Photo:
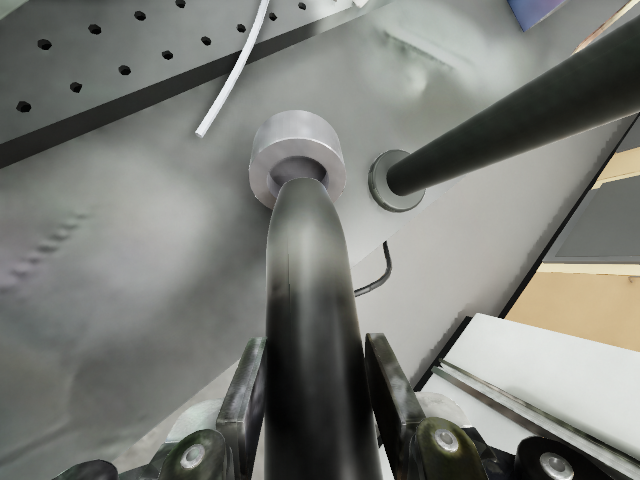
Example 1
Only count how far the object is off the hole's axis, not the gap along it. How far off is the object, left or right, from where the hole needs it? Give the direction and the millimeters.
2.2 mm right

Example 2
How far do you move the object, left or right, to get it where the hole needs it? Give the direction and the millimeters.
2.2 mm left

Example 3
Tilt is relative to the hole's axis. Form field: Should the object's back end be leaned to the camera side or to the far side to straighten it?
The back end should be leaned 11° to the camera side.

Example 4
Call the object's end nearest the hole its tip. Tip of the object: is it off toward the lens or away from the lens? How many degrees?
Toward the lens, 11°

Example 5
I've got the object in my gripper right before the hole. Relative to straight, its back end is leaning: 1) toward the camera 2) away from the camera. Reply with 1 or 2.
2

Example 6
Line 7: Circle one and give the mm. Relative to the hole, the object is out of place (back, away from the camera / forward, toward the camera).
Back, away from the camera, 3.3 mm

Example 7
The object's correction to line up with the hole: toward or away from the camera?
Toward
